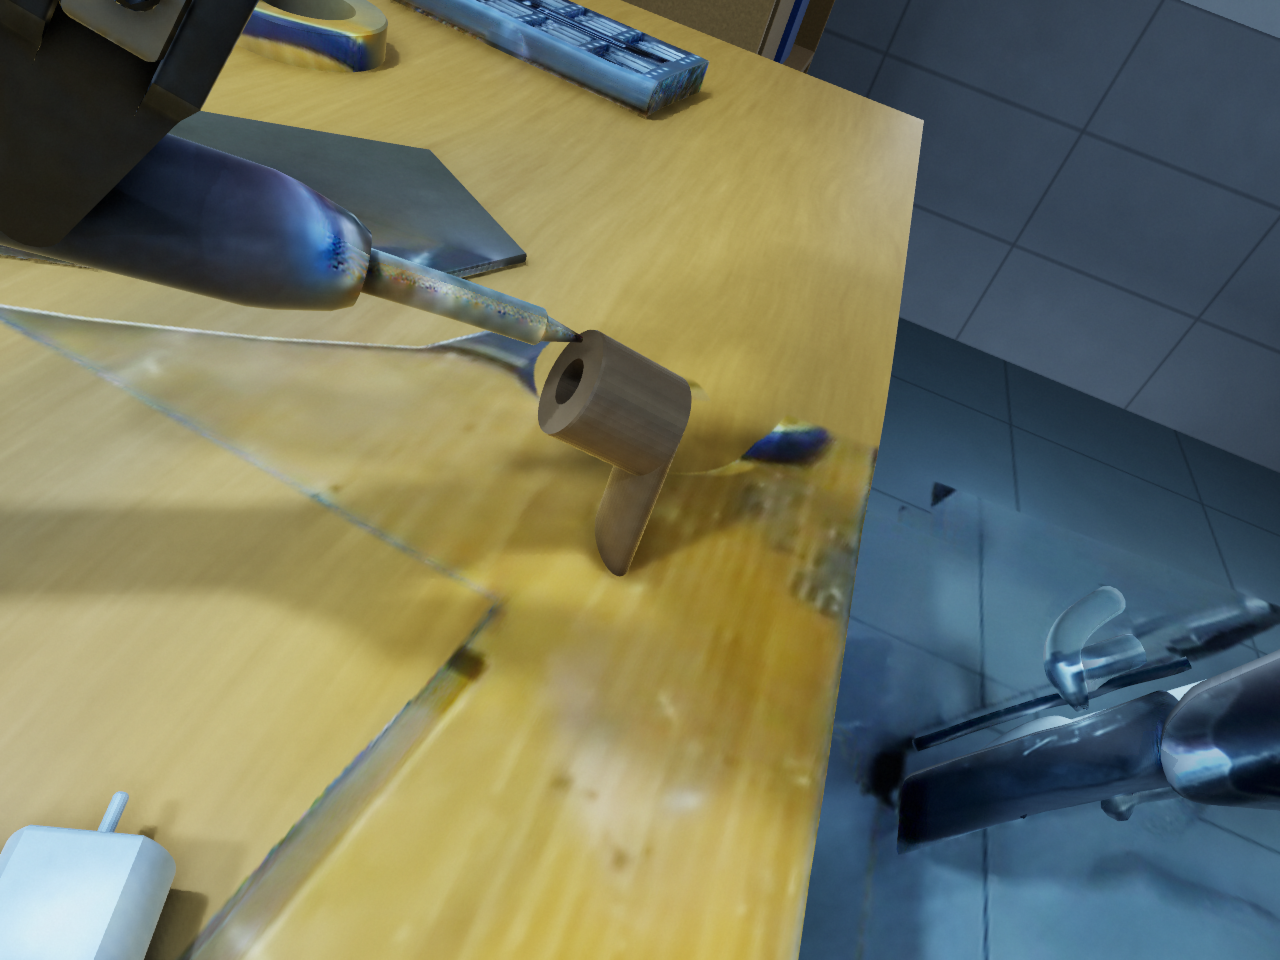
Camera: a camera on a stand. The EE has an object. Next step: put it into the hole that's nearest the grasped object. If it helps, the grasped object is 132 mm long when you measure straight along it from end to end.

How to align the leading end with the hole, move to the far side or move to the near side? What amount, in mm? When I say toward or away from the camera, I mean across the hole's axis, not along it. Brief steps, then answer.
Leading end at (582, 339), hole at (569, 381)
Gap along the axis ≈ 2.4 mm
Pushed straight in, it lands at (593, 345)
Its miss has a component of 5.5 px to the near side
Scale that way ≈ 2.2 px/mm
Offset = 5.5 / 2.2 = 2.5 mm
Answer: 2.5 mm to the far side
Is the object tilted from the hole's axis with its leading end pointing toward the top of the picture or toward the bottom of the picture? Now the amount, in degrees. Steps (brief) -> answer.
Leading end at (582, 339)
50 mm back along its center line: (295, 258)
If it were straight, that would be at (316, 195)
The difference has a component of 66.0 px toward the bottom of the picture
At about 6.55 px/mm, that's 66.0 / 6.55 = 10.1 mm
Its tail end leans asin(10.1 / 50) = 12° that way, so its leading end points toward the top of the picture
Answer: 12 degrees up
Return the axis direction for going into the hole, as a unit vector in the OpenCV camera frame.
[0.78, 0.36, 0.51]
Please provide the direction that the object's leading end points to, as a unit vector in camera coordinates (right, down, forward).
[0.85, 0.17, 0.50]
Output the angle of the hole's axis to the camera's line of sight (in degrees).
66
